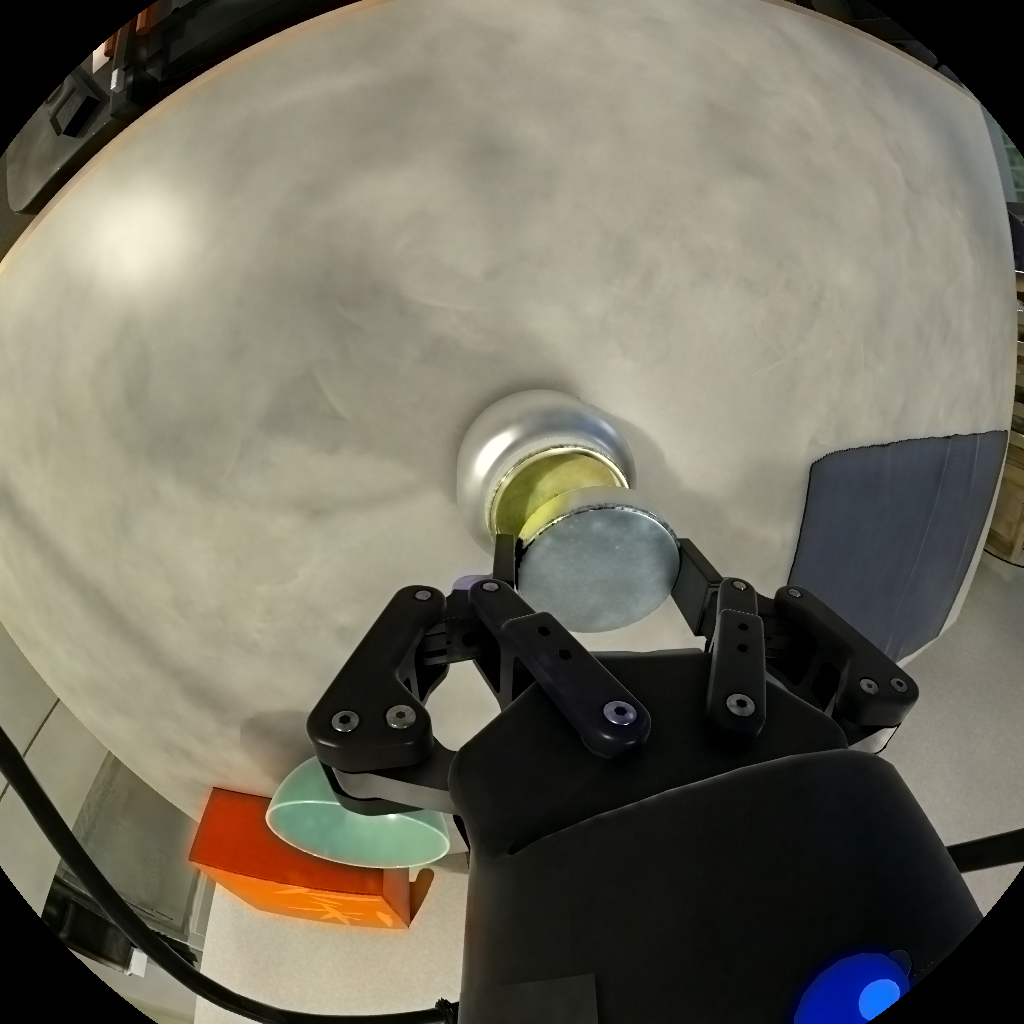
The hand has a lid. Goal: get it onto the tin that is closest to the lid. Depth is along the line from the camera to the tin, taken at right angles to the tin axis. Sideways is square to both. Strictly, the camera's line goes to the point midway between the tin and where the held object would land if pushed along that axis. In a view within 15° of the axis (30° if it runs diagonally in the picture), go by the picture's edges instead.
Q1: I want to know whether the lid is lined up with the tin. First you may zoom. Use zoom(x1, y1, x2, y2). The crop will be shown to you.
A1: zoom(440, 360, 730, 650)
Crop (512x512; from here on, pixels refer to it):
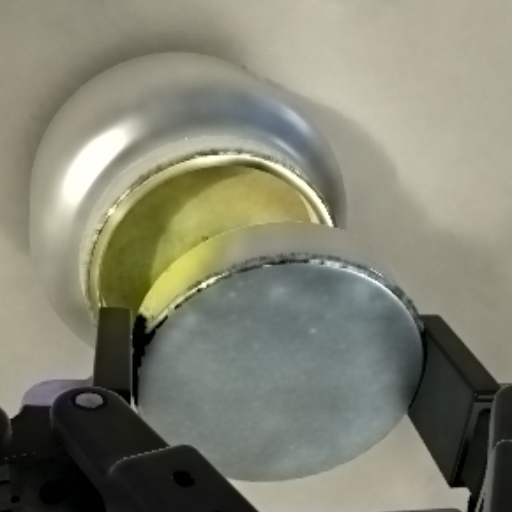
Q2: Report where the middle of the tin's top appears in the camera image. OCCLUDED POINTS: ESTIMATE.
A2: [217, 278]
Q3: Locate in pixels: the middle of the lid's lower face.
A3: [274, 345]
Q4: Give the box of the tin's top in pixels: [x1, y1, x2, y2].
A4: [83, 150, 343, 389]
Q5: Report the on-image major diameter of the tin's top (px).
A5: 265
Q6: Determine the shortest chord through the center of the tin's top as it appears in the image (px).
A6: 232
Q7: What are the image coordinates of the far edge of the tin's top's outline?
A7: [269, 372]
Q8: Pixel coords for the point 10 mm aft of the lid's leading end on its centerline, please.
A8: [281, 374]
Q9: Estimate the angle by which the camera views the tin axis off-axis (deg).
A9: 30
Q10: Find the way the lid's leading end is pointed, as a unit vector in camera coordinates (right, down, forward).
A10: [0.02, -0.54, 0.84]
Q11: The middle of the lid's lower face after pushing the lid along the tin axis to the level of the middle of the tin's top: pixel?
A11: [264, 326]
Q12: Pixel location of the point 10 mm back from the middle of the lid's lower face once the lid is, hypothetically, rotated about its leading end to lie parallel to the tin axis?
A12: [288, 369]
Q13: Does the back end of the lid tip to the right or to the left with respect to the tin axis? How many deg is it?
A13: 11° left
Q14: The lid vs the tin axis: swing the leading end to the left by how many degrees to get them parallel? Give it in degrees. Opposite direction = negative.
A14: 11
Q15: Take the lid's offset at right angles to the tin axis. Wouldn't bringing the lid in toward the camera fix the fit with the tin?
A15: Yes
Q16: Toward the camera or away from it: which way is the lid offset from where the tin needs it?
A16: Away
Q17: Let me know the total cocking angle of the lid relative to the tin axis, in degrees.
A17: 11
